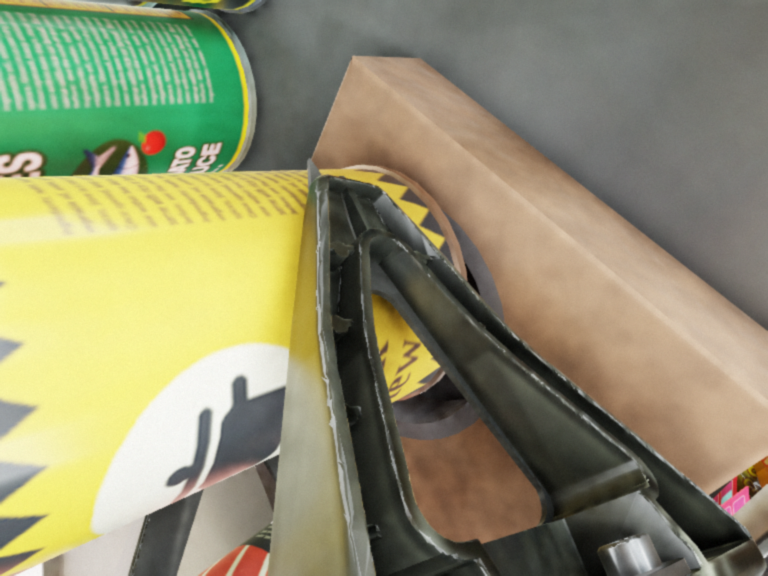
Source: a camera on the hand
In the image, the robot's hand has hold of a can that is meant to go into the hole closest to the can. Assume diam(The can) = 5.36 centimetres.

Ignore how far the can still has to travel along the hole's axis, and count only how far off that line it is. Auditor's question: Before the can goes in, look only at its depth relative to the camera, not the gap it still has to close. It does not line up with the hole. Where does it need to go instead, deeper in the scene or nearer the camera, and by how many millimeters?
Deeper in the scene, 4.4 mm
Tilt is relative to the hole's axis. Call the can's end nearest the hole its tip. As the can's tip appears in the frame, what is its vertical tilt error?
Tip tilted down
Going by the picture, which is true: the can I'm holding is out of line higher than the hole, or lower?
higher
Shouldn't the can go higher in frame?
No
